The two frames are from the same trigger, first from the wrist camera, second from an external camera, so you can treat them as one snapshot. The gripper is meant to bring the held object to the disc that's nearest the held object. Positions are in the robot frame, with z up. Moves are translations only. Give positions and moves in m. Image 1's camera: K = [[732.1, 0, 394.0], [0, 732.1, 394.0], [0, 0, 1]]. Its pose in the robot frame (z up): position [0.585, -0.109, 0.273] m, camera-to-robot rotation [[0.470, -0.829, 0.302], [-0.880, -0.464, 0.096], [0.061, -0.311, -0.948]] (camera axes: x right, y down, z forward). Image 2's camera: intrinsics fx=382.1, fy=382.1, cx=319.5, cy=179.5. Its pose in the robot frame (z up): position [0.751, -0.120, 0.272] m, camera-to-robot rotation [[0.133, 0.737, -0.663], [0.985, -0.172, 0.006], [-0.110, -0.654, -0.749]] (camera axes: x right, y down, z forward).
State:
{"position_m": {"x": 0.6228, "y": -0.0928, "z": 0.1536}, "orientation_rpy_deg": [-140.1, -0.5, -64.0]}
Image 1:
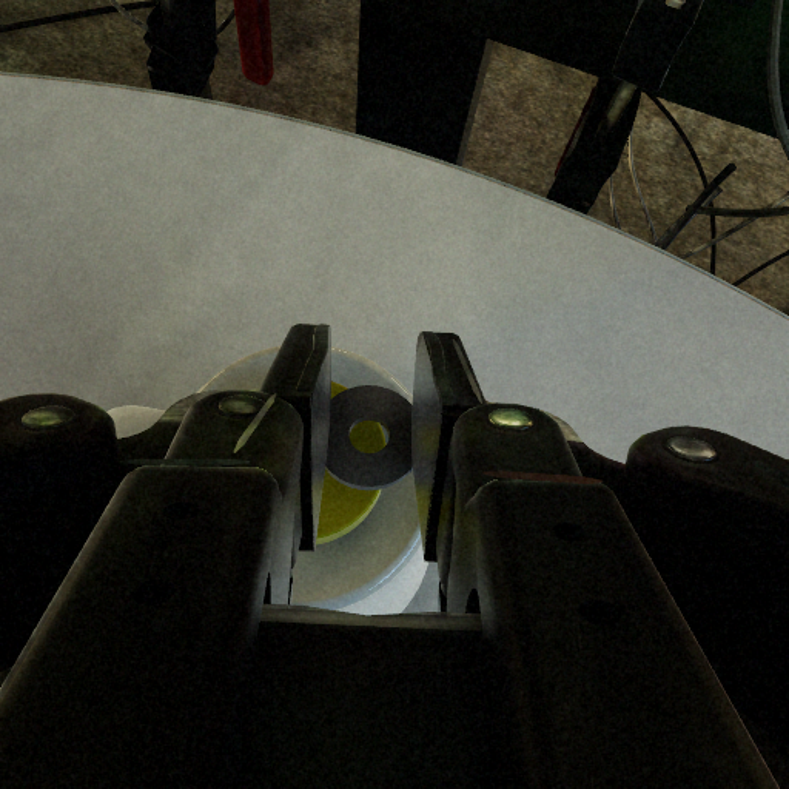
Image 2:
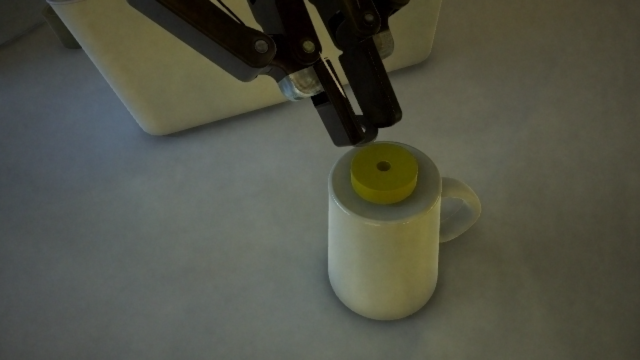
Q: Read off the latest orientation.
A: [-140.1, -0.5, -64.0]
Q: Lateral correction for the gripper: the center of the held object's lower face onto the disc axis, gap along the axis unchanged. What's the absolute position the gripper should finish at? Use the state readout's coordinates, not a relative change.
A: {"x": 0.6201, "y": -0.0792, "z": 0.1536}
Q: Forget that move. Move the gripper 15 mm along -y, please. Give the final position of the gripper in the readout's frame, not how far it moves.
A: {"x": 0.6228, "y": -0.1078, "z": 0.1536}
